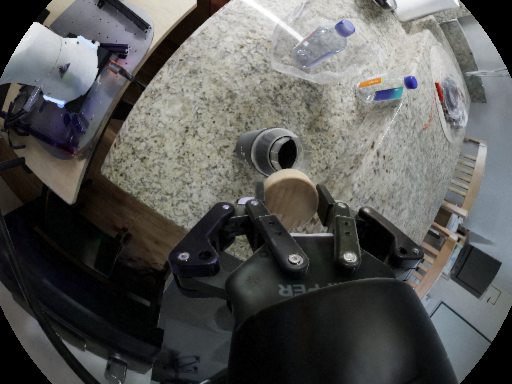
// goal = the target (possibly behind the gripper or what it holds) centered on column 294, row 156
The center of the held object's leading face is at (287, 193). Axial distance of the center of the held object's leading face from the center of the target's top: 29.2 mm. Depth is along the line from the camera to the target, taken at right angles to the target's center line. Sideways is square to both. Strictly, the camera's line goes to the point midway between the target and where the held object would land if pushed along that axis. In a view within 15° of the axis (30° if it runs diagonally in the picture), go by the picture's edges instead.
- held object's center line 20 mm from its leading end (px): (290, 203)
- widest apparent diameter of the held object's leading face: 52 px
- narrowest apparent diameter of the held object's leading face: 47 px
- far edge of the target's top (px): (310, 164)
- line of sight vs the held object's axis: 25 deg
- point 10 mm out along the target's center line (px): (298, 157)
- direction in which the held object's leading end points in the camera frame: [0.01, -0.39, 0.92]
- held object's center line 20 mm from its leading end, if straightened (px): (296, 200)
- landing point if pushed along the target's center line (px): (277, 186)
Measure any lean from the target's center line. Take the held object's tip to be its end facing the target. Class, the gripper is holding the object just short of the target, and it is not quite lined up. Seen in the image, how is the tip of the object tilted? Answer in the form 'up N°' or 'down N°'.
up 12°
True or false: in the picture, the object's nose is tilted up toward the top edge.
True
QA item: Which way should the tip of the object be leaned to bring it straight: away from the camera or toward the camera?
The tip should be leaned 10° toward the camera.
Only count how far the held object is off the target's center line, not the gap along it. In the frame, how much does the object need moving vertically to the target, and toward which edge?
37 mm, toward the top edge
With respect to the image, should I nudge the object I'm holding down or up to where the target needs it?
up
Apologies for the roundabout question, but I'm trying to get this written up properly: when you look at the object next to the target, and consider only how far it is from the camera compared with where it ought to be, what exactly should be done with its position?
Move it farther from the camera
